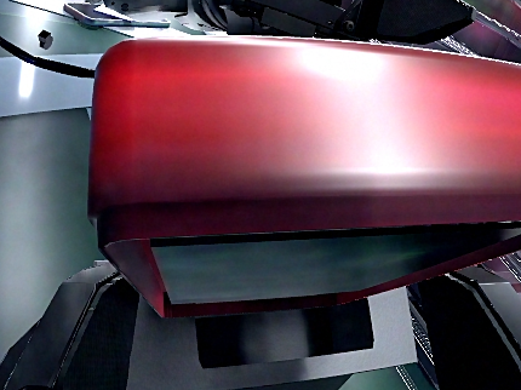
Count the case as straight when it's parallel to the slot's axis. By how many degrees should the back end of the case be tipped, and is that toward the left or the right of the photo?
3°, toward the right.
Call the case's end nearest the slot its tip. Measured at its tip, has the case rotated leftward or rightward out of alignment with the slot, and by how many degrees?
Rightward, 3°
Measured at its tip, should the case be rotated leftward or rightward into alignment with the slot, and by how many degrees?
Leftward, 3°
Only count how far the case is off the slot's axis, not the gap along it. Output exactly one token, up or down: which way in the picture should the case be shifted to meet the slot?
down
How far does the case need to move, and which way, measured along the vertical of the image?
13.9 mm toward the bottom
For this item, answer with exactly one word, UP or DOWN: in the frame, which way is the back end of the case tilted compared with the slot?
DOWN
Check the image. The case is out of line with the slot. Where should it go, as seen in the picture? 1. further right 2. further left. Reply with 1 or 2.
1
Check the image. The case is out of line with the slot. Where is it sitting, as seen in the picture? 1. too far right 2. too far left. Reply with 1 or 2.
2
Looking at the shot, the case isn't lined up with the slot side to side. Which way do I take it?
Right
